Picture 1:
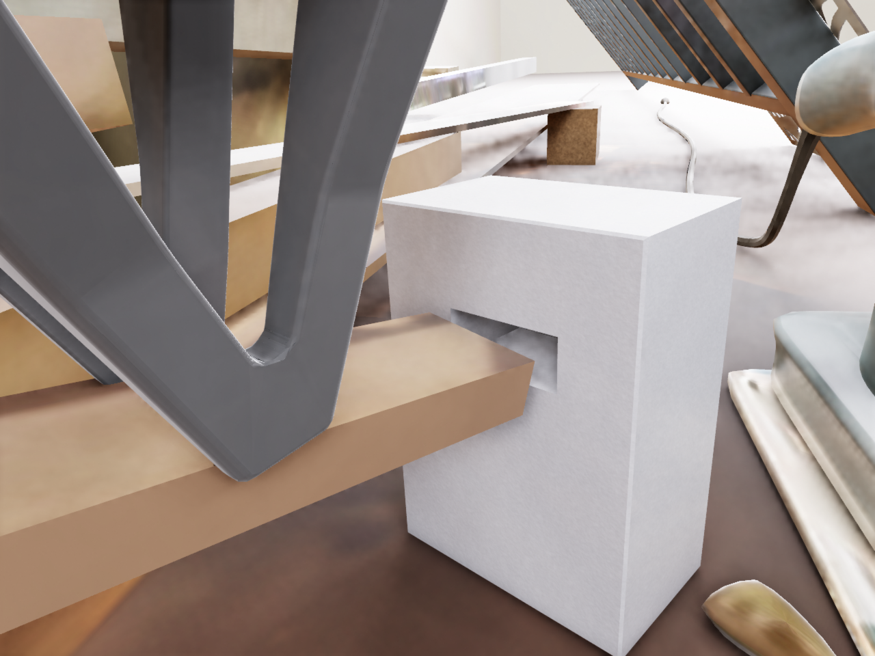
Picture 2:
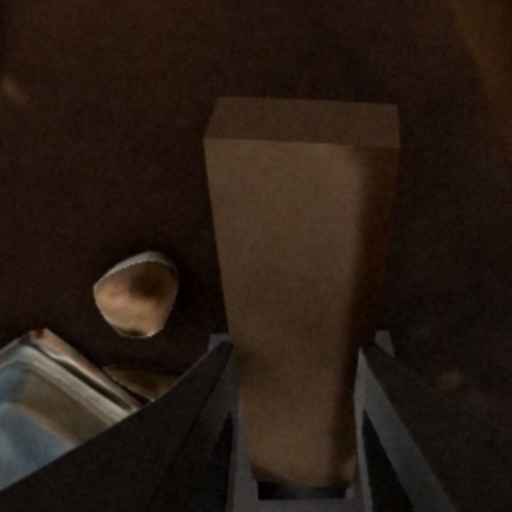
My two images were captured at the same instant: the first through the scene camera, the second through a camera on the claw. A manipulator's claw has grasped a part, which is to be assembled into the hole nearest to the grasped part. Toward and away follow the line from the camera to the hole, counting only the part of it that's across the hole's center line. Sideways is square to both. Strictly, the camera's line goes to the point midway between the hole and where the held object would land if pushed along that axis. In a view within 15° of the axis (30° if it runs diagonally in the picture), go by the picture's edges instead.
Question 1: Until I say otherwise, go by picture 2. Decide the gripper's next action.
Tilt the part's tail end 9 deg away from the camera, pivoting on its leading end. Roll it 8 deg counterclockwise, as seen from its tail end. Move the part 1 mm away from the camera. Then guide it straight in.
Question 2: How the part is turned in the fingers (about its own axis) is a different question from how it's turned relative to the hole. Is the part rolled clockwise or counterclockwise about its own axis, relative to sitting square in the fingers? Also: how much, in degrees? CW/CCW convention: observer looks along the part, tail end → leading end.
7 deg clockwise
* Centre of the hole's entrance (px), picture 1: (501, 349)
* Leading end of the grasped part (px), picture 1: (474, 361)
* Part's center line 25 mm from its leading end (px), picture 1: (382, 388)
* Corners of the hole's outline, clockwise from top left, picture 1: (450, 308), (557, 337), (556, 394), (452, 359)
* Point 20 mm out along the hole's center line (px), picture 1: (434, 381)
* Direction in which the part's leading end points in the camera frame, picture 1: [0.67, -0.15, 0.72]
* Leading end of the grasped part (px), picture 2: (303, 466)
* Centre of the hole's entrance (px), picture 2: (304, 482)
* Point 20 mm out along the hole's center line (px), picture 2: (305, 442)
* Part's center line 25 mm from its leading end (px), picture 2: (303, 424)
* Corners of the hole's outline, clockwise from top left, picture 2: (255, 465), (350, 463), (354, 497), (255, 500)
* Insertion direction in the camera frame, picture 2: [-0.01, 0.83, 0.56]
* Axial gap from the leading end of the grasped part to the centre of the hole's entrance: 9 mm
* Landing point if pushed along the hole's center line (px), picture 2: (303, 483)
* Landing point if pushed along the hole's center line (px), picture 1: (502, 347)
